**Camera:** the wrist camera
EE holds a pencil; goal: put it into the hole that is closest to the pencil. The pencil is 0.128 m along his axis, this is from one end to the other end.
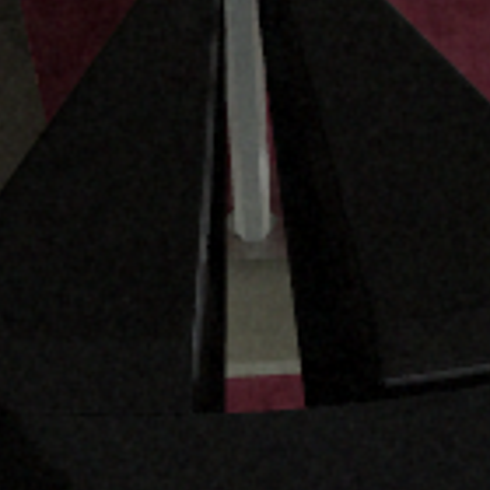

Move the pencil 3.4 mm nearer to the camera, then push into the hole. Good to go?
No. That move goes the wrong way. Shift the pencil 3.4 mm further from the camera. Then guide it straight in.
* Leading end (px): x=253, y=230
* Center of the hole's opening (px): x=250, y=221
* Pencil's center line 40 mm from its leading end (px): x=242, y=37
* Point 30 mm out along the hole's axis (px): x=247, y=82
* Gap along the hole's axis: 0.6 mm
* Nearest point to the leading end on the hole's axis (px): x=250, y=218
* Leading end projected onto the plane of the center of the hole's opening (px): x=253, y=233
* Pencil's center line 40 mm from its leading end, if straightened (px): x=249, y=35
